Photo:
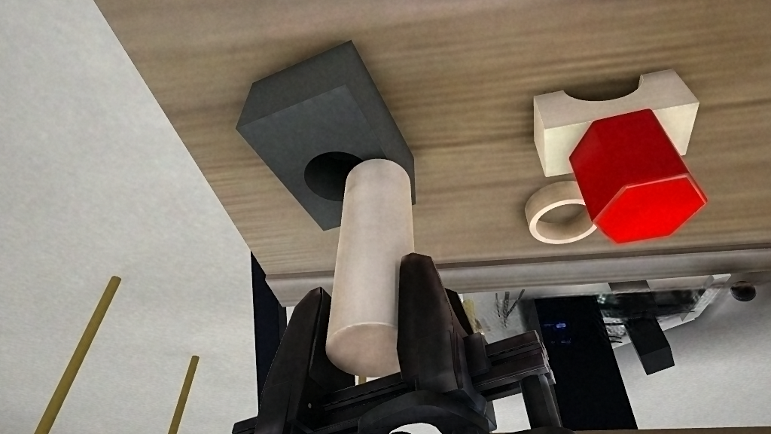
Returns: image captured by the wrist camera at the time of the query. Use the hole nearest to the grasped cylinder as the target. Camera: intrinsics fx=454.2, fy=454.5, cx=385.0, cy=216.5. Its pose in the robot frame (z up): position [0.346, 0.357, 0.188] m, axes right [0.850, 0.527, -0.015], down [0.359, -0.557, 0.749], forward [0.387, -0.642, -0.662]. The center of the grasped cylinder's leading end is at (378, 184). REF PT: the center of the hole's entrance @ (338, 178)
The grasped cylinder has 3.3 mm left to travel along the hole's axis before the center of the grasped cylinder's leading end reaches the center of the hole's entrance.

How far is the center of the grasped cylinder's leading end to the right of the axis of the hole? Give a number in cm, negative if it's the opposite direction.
1.8
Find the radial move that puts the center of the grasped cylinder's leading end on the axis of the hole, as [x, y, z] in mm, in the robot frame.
[-16.1, -8.9, 0.0]
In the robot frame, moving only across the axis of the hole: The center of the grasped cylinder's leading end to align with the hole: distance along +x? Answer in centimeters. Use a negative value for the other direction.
-1.6
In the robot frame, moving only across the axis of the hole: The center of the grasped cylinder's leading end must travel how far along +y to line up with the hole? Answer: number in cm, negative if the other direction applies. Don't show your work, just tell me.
-0.9
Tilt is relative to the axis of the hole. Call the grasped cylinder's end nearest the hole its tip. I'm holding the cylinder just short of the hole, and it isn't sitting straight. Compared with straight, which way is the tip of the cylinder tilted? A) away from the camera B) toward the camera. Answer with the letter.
A
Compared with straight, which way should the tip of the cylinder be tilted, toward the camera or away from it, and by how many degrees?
Toward the camera, 8°
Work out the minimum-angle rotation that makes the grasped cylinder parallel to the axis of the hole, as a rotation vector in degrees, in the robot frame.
[7, 5, 0]
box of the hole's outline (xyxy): [304, 151, 372, 201]
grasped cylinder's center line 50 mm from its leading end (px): (374, 263)
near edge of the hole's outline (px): (339, 151)
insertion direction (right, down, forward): [0.01, -0.75, 0.66]
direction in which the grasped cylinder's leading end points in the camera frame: [0.02, -0.64, 0.77]
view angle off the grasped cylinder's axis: 36°
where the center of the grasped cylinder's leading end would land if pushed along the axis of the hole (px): (378, 179)
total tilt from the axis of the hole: 8°
